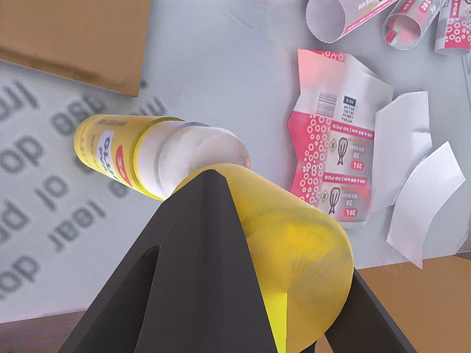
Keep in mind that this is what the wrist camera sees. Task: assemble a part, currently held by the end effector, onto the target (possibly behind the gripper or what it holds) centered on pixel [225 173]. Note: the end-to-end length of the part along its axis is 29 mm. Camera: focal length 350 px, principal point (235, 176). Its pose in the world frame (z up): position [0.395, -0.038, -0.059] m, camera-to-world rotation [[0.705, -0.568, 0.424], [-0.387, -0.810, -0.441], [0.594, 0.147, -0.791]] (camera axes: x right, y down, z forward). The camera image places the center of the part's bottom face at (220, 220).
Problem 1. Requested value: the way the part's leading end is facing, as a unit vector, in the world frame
[0.26, -0.04, -0.97]
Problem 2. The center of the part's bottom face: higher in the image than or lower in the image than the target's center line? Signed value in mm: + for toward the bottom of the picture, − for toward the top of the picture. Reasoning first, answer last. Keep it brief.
Leading end at (220, 220), target at (225, 173)
Gap along the axis ≈ 3.8 mm
Pushed straight on, it lands at (211, 216)
Its miss has a component of 45.2 px toward the bottom of the picture
Scale that way ≈ 4.36 px/mm
Offset = 45.2 / 4.36 = 10.4 mm
So: 10.4
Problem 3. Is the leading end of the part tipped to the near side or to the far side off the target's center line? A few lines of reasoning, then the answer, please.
Leading end at (220, 220)
20 mm back along its center line: (260, 263)
If it were straight, that would be at (284, 248)
The difference has a component of 15.4 px to the near side
At about 4.02 px/mm, that's 15.4 / 4.02 = 3.8 mm
Its tail end leans asin(3.8 / 20) = 11° that way, so its leading end points to the far side
So: far side
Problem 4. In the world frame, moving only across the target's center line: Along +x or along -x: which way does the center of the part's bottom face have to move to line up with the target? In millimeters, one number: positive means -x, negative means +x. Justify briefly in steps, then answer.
Move toward the bottom of the picture ≈ -10.4 mm, along [-0.79, -0.61, 0.00]
Move to the far side ≈ -0.1 mm, along [0.61, -0.79, 0.00]
x: -10.4 × -0.79 + -0.1 × 0.61 = 8.2 mm
So: -8.2
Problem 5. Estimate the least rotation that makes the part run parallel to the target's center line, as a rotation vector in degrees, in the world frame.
[2, 15, 0]
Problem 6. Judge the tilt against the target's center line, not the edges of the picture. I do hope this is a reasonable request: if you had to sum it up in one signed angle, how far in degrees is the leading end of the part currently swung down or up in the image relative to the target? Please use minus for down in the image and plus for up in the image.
+10°
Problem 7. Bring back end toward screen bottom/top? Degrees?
Toward screen top, 10°
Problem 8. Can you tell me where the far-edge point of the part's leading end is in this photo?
(266, 236)
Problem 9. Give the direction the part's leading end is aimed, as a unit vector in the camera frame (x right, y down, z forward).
[-0.37, -0.25, 0.89]
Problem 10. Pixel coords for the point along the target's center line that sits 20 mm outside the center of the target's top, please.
(287, 188)
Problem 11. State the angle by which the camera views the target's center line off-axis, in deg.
36°
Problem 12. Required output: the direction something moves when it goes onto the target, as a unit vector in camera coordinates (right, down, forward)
[-0.59, -0.15, 0.79]
